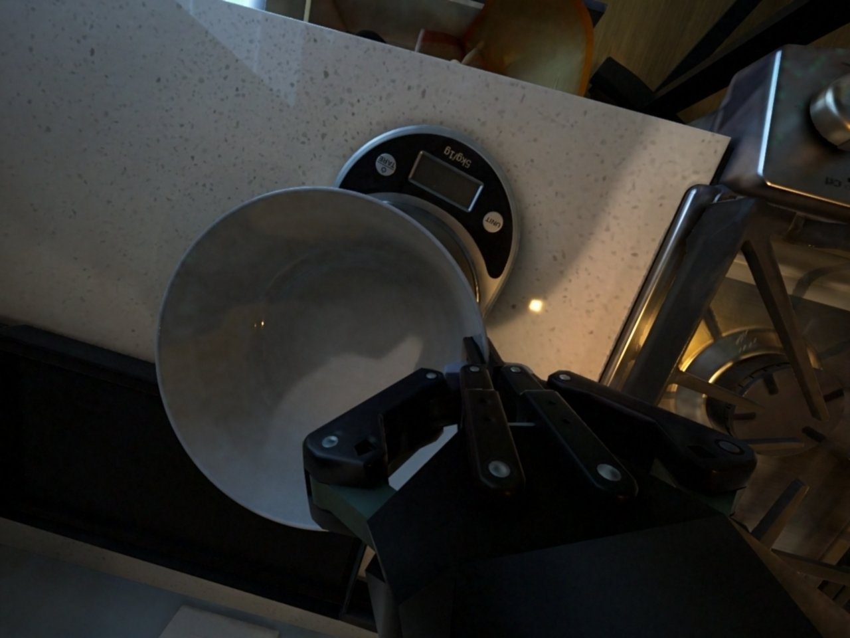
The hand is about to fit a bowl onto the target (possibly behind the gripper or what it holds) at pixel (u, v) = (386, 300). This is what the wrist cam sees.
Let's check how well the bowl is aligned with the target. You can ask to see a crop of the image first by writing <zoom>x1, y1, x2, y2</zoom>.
<zoom>130, 130, 550, 550</zoom>
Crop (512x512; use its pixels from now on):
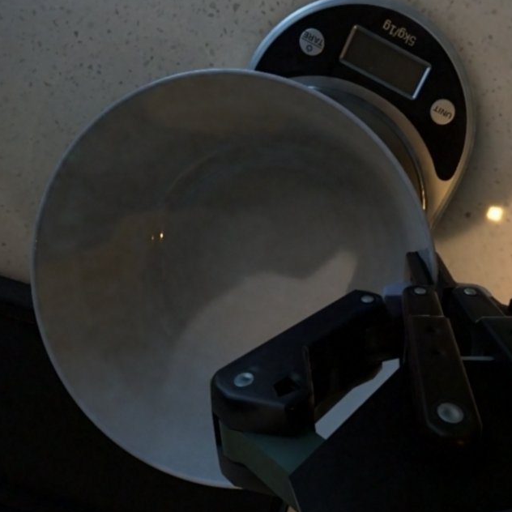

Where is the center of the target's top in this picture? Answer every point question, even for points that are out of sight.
(312, 207)

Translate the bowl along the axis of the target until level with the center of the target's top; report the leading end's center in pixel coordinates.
(283, 252)

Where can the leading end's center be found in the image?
(275, 261)

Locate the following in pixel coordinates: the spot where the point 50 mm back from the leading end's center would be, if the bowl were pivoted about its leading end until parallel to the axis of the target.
(245, 296)

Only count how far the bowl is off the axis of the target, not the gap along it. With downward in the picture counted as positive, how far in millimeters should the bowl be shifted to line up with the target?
-30.0 mm

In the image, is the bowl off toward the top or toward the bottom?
Bottom

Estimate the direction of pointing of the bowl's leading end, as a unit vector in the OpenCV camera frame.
[0.09, -0.07, 0.99]

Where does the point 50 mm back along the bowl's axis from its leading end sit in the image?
(241, 278)

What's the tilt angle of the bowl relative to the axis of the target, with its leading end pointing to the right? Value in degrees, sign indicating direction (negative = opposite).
1

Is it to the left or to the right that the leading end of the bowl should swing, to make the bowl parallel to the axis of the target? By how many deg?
Left, 1°

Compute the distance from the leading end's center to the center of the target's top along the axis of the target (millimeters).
17.7 mm

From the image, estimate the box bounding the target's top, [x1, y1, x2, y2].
[202, 86, 426, 311]

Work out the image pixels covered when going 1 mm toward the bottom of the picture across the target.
1.6

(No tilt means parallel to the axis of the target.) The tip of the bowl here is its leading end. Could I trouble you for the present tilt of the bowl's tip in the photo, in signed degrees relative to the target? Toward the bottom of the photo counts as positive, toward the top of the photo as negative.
+10°
